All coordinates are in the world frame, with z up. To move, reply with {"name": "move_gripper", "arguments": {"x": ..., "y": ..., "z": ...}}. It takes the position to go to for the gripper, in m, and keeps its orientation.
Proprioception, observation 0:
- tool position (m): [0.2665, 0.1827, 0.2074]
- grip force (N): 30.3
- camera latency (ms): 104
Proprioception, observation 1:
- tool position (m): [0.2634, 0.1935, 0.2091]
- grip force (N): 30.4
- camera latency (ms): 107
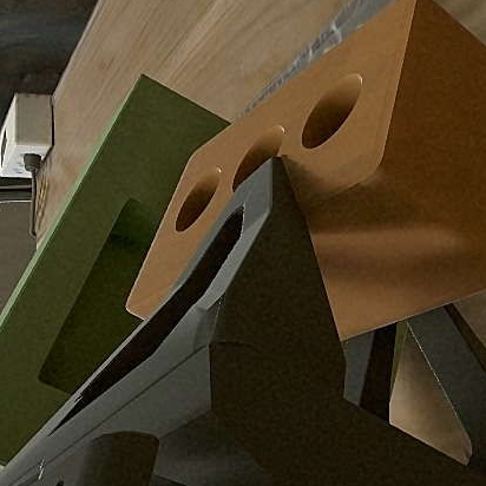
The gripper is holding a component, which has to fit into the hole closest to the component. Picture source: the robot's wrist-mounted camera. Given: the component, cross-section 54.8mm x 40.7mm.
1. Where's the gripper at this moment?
[0.2634, 0.1935, 0.2091]
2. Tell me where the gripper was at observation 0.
[0.2665, 0.1827, 0.2074]
